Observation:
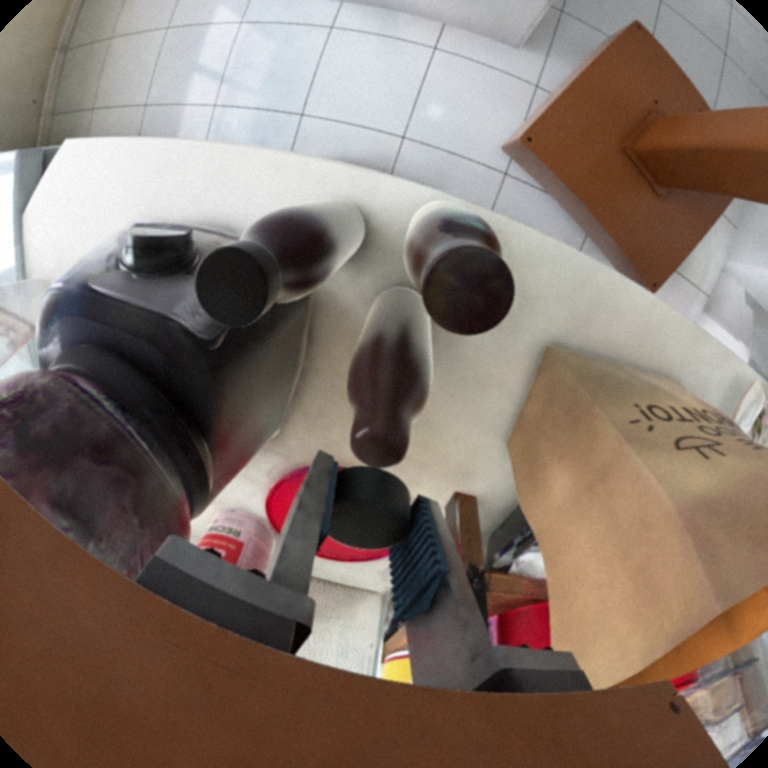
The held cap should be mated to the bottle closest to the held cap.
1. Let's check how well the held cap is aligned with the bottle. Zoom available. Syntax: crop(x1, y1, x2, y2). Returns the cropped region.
crop(280, 380, 460, 560)
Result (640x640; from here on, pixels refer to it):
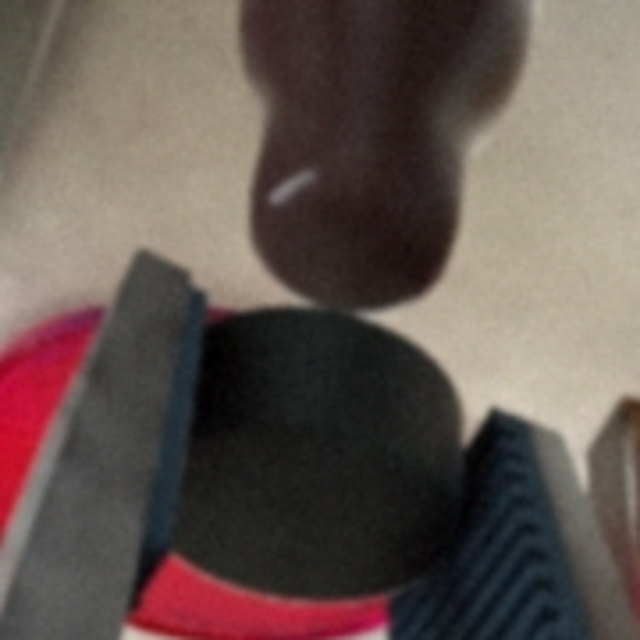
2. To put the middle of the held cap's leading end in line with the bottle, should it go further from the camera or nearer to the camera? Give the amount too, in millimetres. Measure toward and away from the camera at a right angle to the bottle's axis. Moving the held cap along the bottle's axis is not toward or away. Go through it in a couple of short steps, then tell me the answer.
Leading end at x=312, y=407, bottle at x=347, y=257
Gap along the axis ≈ 28.3 mm
Pushed straight on, it lands at x=343, y=231
Its miss has a component of 24.2 px nearer to the camera
Scale that way ≈ 6.14 px/mm
Offset = 24.2 / 6.14 = 3.9 mm
Final answer: Further, 3.9 mm
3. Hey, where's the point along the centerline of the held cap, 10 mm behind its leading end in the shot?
x=298, y=484
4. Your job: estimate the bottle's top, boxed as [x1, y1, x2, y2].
[261, 189, 434, 318]
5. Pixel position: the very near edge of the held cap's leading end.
x=329, y=304
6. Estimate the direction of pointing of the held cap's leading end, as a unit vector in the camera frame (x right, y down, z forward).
[0.10, -0.54, 0.84]
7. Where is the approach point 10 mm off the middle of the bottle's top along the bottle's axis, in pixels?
x=338, y=313
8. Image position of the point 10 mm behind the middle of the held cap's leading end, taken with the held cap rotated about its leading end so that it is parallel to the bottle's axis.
x=299, y=482
